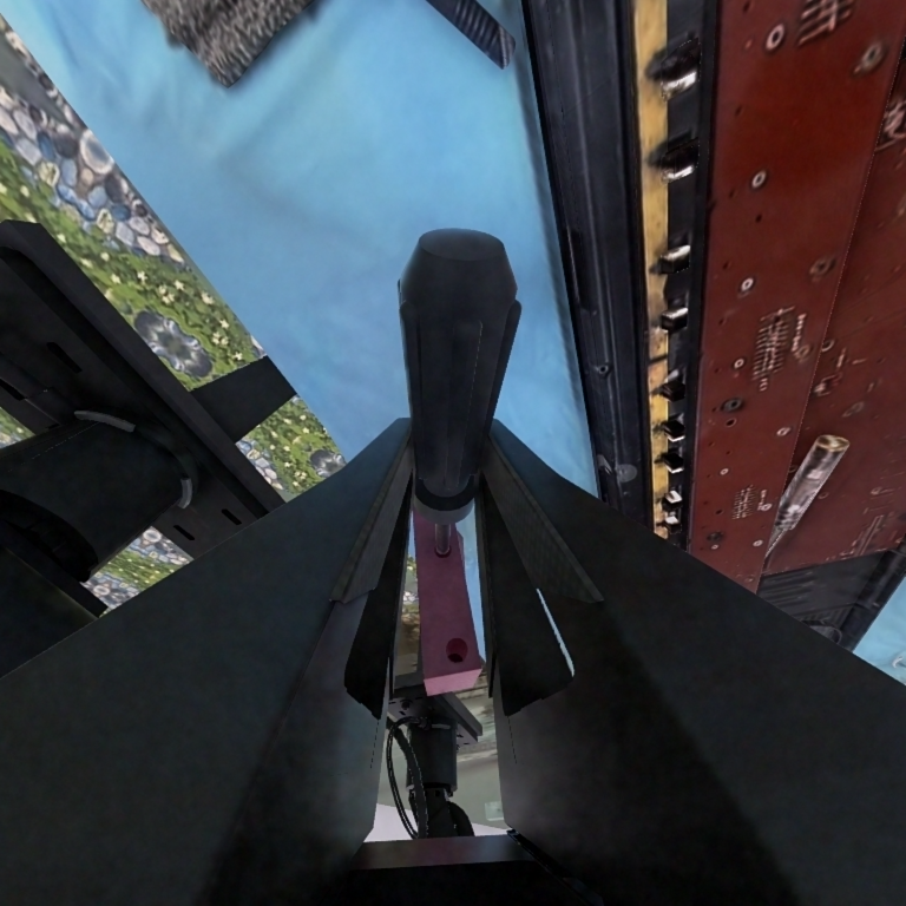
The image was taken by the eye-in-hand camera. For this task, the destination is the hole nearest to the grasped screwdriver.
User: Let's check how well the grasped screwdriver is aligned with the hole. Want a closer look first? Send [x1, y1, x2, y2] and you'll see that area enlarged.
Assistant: [400, 470, 520, 590]
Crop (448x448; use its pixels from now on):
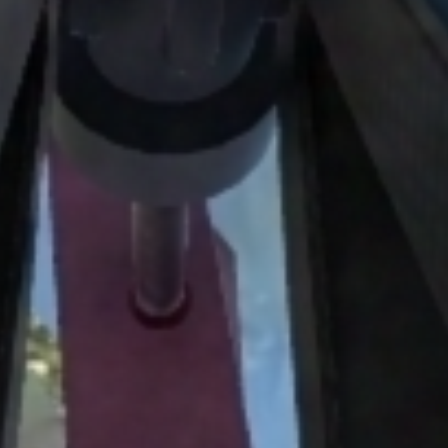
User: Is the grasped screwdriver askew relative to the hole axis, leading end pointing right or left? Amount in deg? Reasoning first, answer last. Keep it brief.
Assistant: Leading end at (159, 295)
50 mm back along its center line: (172, 118)
If it were straight, that would be at (161, 57)
The difference has a component of 10.9 px right
At about 10.25 px/mm, that's 10.9 / 10.25 = 1.1 mm
Its tail end leans asin(1.1 / 50) = 1° that way, so its leading end points left
Answer: 1° left
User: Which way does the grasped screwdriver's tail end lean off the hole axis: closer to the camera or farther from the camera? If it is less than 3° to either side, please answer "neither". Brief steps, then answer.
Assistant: If it were straight, the grasped screwdriver would be seen about 27° from end-on
It's seen about 19° from end-on
Its tail end leans 27 - 19 = 8° closer to the camera, so its leading end points farther from the camera
Answer: Closer
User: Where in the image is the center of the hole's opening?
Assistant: (160, 299)
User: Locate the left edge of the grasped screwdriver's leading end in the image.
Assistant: (134, 295)
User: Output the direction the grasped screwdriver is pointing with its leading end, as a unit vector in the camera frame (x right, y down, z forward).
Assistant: [-0.05, 0.60, 0.80]
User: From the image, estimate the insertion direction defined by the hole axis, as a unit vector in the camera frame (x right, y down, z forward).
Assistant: [-0.03, 0.71, 0.71]
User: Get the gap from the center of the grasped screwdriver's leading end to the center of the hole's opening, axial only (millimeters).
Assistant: 2.1
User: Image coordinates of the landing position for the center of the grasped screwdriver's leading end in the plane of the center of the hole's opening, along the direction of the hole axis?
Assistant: (158, 302)
